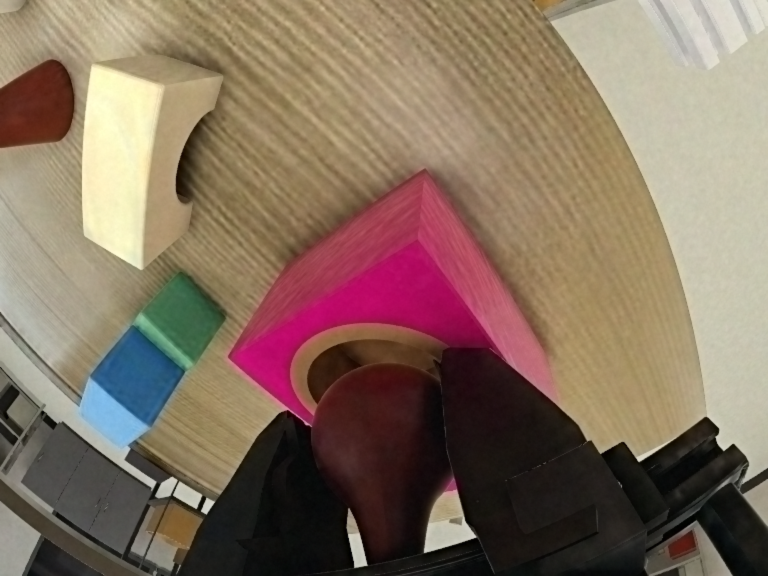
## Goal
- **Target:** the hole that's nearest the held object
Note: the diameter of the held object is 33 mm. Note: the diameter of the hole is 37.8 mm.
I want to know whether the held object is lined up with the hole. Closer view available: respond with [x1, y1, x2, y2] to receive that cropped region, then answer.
[230, 240, 560, 570]
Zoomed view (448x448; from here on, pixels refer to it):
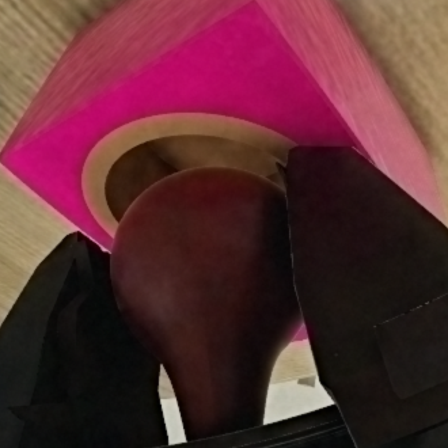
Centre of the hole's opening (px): (206, 211)
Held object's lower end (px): (212, 229)
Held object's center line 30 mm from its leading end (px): (220, 381)
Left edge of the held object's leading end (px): (127, 222)
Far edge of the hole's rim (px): (198, 264)
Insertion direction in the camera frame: [0.13, -0.57, 0.81]
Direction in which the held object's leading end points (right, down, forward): [-0.03, -0.41, 0.91]
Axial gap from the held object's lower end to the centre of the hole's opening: 4.2 mm
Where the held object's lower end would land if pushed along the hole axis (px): (215, 210)
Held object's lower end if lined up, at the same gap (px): (203, 230)

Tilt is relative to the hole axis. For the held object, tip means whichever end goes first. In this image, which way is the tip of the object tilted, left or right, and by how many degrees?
Left, 8 degrees

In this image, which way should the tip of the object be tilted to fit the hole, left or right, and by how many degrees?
Right, 8 degrees

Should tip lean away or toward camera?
toward

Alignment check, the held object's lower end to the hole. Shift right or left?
Left

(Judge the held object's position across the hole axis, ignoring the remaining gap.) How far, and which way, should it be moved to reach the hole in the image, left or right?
1.5 mm left
